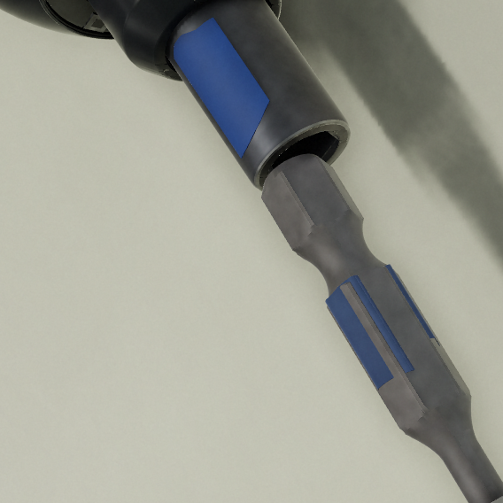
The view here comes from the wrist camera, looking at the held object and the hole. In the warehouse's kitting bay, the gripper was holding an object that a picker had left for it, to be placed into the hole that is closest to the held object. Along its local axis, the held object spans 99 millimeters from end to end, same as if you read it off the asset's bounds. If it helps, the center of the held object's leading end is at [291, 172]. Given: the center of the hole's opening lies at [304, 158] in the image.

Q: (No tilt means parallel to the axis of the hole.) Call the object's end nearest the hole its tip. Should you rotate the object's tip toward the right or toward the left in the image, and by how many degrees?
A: Toward the left, 3°

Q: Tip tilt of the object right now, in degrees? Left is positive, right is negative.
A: -3°

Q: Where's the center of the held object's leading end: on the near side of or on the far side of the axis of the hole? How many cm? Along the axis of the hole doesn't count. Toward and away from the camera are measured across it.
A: Near side, 0.16 cm

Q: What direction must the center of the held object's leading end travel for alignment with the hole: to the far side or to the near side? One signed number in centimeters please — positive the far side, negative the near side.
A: +0.16

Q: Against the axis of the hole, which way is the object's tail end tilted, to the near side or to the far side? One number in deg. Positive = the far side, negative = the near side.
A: -3

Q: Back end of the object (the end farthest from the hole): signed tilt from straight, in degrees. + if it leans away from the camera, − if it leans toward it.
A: -3°
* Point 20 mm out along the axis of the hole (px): [426, 338]
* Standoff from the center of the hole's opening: 0.11 cm
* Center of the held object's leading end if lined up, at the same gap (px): [311, 168]
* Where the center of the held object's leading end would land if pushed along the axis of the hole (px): [284, 162]
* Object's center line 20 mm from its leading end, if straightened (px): [415, 356]
